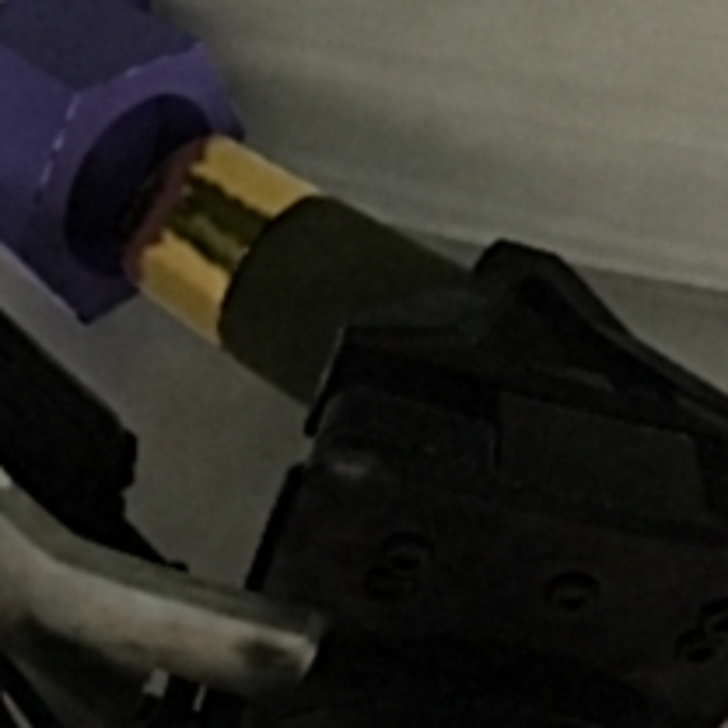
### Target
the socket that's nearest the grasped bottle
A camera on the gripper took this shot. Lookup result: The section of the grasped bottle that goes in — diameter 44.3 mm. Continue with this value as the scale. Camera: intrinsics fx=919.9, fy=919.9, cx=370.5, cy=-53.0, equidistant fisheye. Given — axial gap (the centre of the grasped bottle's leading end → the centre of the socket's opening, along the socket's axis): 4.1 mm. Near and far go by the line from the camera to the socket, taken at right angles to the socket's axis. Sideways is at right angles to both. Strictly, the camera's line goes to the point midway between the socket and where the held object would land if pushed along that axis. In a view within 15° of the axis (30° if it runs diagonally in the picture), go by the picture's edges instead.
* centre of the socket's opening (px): [143, 188]
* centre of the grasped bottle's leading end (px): [182, 212]
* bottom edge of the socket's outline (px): [90, 274]
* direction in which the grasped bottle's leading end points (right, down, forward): [-0.81, -0.32, 0.48]
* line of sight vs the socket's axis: 54°
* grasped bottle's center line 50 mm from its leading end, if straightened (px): [345, 306]
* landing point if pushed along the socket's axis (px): [171, 205]
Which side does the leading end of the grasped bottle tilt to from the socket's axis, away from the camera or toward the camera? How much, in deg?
toward, 1°
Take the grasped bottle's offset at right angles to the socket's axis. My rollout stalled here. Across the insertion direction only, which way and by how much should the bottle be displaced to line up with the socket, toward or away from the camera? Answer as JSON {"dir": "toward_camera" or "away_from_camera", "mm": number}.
{"dir": "toward_camera", "mm": 14}
